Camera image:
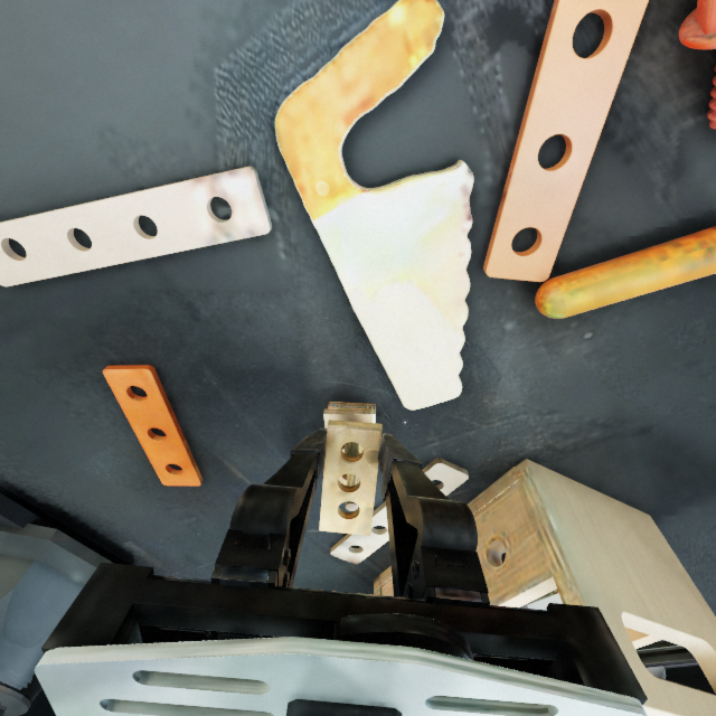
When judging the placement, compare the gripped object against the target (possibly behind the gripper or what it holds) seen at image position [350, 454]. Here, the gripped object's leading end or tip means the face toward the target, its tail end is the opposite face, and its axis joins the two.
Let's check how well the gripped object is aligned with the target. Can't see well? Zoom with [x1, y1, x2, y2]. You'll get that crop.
[200, 320, 490, 610]
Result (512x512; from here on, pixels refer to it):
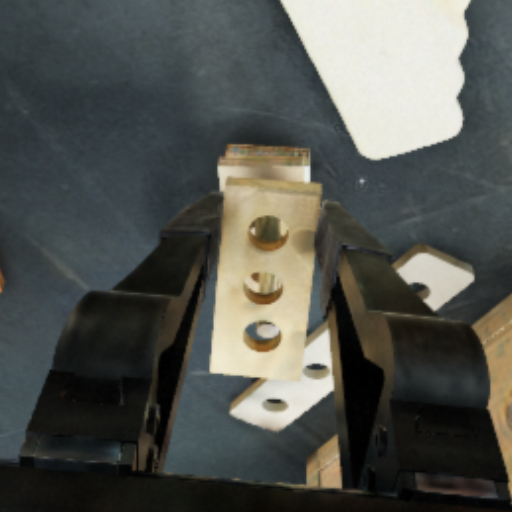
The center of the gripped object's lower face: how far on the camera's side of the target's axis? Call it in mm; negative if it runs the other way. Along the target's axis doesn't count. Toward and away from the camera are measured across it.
14.1
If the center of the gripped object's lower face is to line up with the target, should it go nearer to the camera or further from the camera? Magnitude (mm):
14.1 mm further
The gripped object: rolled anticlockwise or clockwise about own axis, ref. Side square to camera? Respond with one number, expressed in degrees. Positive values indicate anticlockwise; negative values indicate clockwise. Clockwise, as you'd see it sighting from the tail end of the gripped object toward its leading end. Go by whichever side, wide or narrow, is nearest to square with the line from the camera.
-1
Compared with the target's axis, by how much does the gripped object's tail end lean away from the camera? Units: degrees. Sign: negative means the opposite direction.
-15
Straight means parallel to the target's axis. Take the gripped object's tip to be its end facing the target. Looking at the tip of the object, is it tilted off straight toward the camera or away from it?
Away
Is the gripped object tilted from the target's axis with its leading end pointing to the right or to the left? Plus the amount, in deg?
0 deg
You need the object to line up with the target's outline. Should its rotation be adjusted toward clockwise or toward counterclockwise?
It should be adjusted toward counterclockwise.
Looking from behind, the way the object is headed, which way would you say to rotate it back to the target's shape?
Counterclockwise.
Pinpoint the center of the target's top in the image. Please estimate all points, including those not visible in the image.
(265, 237)
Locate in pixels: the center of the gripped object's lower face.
(263, 278)
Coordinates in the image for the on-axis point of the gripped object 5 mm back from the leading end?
(262, 288)
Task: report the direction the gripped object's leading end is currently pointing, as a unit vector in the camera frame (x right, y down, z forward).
[0.02, -0.34, 0.94]
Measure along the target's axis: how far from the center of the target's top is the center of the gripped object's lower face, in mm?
28.7 mm
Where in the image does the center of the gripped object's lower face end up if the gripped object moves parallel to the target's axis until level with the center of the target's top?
(267, 210)
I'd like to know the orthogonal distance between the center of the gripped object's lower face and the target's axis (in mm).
14.1
